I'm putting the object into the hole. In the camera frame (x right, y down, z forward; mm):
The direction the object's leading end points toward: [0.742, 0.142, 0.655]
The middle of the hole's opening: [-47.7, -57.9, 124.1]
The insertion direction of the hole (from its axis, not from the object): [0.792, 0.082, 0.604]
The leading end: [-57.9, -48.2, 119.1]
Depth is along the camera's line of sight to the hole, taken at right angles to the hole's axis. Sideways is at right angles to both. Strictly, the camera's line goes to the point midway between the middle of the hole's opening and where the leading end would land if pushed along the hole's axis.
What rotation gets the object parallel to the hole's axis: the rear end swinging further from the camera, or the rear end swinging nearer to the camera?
Further
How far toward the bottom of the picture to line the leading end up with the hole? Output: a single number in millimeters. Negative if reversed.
-11
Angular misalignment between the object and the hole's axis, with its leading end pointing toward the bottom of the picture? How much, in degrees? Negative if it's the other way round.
4.8
